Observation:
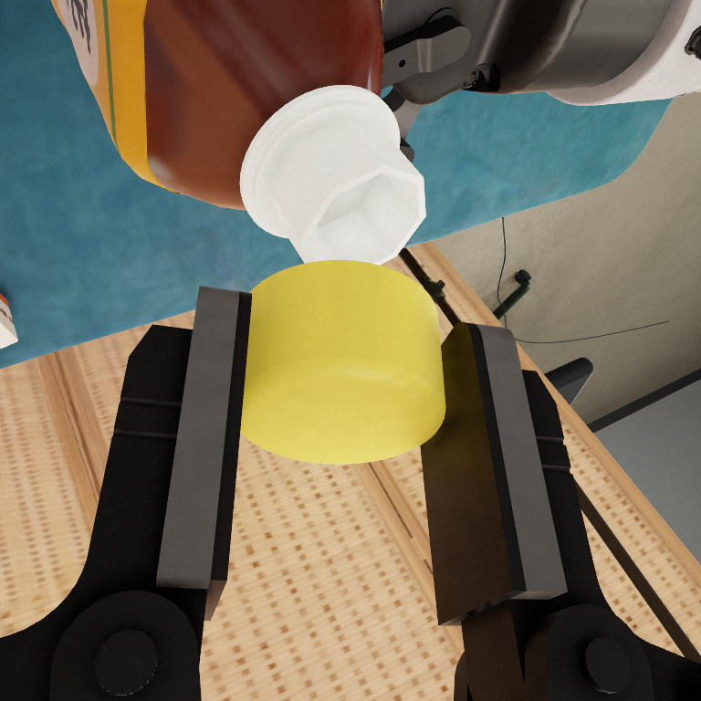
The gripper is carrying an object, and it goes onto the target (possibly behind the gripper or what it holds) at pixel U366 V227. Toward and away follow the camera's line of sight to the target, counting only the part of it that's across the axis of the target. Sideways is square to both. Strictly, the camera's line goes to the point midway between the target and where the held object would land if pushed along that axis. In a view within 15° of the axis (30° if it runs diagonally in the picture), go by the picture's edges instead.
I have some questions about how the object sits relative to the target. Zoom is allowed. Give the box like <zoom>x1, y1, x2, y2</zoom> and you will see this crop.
<zoom>80, 100, 500, 520</zoom>
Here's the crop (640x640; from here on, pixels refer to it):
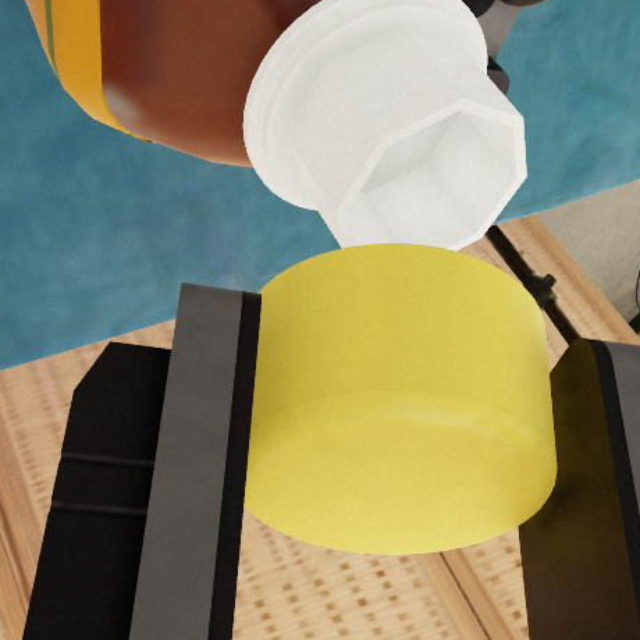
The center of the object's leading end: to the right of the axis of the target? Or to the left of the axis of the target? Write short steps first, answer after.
Leading end at (394, 342), target at (435, 194)
Gap along the axis ≈ 16.7 mm
Pushed straight on, it lands at (326, 235)
Its miss has a component of 113.6 px left
Scale that way ≈ 8.84 px/mm
Offset = 113.6 / 8.84 = 12.9 mm
Final answer: Left
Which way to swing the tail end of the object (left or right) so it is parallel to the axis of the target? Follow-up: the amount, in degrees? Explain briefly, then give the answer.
Leading end at (394, 342)
10 mm back along its center line: (394, 426)
If it were straight, that would be at (440, 415)
The difference has a component of 43.5 px left
At about 10.21 px/mm, that's 43.5 / 10.21 = 4.3 mm
Its tail end leans asin(4.3 / 10) = 25° that way, so its leading end points right
Final answer: Right, 25 deg
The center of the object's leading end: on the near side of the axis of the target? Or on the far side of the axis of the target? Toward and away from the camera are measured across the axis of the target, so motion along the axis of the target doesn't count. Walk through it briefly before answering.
Leading end at (394, 342), target at (435, 194)
Gap along the axis ≈ 16.7 mm
Pushed straight on, it lands at (326, 235)
Its miss has a component of 29.6 px to the near side
Scale that way ≈ 5.58 px/mm
Offset = 29.6 / 5.58 = 5.3 mm
Final answer: Near side
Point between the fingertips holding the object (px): (402, 425)
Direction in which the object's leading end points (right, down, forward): [-0.01, -0.84, 0.55]
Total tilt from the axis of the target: 27 deg
